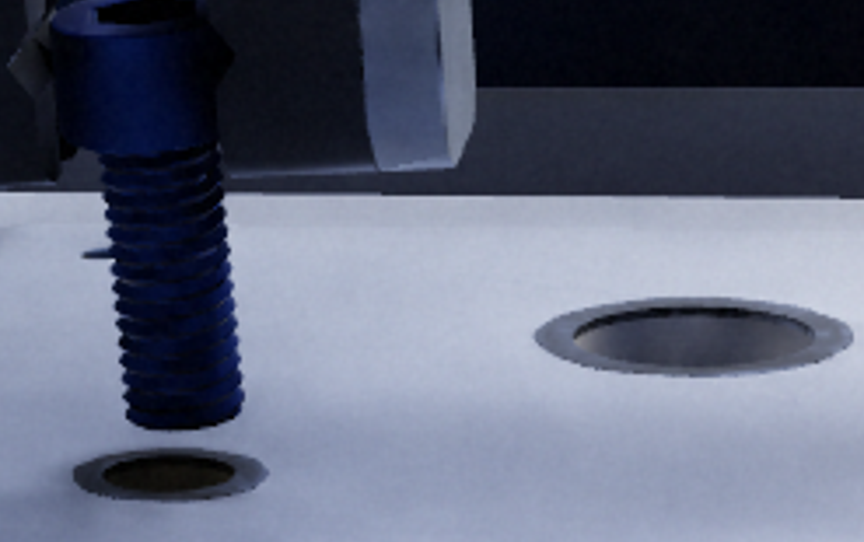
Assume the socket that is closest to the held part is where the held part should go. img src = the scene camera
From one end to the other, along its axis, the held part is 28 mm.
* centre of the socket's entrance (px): (168, 473)
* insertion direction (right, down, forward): [0.05, 0.96, 0.26]
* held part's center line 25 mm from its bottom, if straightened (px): (176, 44)
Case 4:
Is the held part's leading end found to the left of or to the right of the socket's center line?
right
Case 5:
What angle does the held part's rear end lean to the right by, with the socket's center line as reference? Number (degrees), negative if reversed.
-4
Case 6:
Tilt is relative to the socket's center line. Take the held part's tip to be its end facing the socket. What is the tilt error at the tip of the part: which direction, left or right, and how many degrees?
Right, 4°
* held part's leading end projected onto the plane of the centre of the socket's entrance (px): (186, 457)
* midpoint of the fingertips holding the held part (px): (156, 181)
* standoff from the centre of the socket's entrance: 0.3 cm
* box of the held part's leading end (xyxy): [124, 392, 247, 434]
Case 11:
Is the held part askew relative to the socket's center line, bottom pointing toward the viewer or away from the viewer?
away
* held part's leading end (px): (185, 413)
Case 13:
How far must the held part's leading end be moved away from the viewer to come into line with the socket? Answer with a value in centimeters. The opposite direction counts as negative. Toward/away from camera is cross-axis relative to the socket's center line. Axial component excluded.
-0.4
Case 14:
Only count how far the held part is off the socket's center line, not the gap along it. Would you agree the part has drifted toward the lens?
No
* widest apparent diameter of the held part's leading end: 123 px
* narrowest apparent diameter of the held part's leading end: 41 px
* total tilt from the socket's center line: 6°
